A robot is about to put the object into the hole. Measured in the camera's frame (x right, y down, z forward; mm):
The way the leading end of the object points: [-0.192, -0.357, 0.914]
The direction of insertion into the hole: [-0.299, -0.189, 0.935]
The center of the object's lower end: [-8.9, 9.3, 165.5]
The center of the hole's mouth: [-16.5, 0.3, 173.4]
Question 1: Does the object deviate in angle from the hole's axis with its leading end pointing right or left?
right
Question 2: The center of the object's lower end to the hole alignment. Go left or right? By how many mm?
4.3 mm left
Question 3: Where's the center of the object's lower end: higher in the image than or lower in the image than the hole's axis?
lower
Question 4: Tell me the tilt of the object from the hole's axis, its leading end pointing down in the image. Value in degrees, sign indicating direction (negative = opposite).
-10
